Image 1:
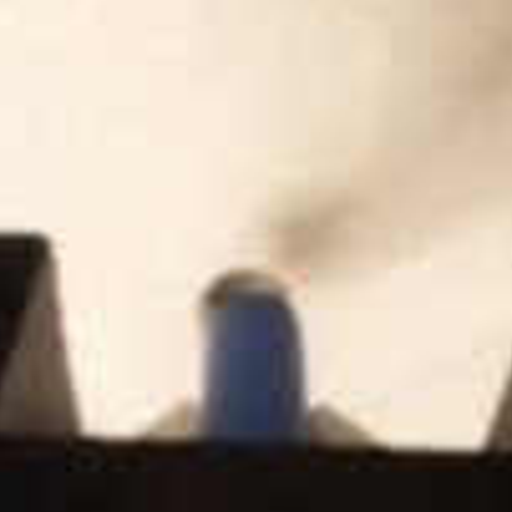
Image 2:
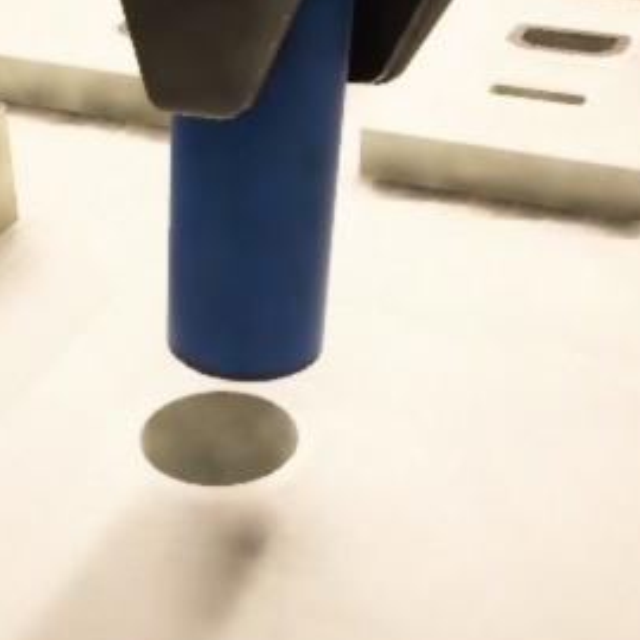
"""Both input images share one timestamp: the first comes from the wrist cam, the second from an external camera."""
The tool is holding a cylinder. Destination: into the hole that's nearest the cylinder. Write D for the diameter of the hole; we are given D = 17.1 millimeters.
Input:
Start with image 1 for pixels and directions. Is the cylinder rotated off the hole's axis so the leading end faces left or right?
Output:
right
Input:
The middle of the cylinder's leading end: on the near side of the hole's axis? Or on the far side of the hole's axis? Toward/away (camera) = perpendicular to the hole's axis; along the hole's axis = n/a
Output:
near side
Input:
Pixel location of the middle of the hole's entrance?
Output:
(246,315)
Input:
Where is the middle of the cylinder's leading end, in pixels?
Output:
(253,336)
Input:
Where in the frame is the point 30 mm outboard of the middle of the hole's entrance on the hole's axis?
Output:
(261,430)
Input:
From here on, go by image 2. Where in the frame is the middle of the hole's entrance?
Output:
(219,435)
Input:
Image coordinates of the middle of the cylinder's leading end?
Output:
(244,344)
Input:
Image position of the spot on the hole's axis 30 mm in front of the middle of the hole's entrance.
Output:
(211,186)
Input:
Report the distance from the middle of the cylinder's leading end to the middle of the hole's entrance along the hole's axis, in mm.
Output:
14 mm
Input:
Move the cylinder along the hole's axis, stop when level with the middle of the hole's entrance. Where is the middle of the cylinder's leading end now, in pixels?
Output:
(246,457)
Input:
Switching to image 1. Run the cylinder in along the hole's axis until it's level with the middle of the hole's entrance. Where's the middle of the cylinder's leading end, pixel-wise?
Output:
(247,289)
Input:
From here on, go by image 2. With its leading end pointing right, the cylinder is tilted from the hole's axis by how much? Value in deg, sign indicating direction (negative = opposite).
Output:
-4
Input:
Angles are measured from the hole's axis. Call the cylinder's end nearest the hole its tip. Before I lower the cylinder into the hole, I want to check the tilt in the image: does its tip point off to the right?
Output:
No
